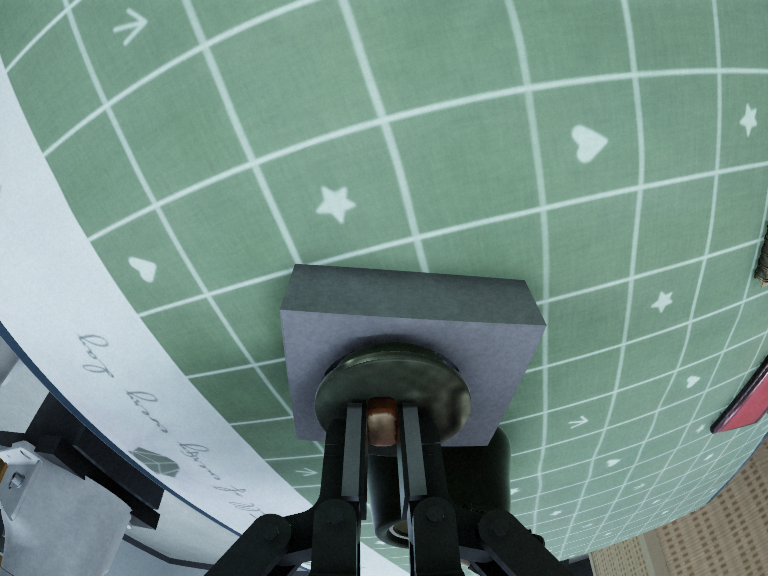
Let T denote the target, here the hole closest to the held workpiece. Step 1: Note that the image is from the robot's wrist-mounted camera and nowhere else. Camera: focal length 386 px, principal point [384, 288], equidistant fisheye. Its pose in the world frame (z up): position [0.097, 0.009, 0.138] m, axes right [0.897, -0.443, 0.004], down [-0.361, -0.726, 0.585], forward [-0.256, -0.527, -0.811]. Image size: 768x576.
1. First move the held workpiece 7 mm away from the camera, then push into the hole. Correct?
Not yet. Swing the held workpiece's rear end 3 deg away from the camera, pivoting on its leading end. Then make that move, and guide it straight in.
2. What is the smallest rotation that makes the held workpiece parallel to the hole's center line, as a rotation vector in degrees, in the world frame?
[3, -1, 0]
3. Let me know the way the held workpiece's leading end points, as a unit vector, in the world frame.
[-0.03, -0.05, -1.00]
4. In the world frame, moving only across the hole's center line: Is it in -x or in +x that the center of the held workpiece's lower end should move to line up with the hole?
-x
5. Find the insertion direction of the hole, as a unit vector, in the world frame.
[0.00, 0.00, -1.00]
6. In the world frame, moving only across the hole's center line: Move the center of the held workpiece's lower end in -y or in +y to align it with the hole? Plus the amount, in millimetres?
-y, 7 mm
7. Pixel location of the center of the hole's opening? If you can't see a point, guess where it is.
[392, 395]
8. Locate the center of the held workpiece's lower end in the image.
[392, 387]
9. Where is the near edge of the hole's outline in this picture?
[391, 343]
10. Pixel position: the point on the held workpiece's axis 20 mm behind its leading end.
[393, 427]
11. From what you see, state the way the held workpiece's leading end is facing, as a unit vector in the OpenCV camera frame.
[0.00, -0.54, 0.84]
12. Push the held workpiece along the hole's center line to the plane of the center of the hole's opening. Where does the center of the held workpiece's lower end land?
[392, 384]
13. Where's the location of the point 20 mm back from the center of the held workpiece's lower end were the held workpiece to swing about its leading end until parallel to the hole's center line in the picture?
[393, 429]
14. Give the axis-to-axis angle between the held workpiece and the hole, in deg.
3 deg
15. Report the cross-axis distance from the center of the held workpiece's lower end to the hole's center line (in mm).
7 mm
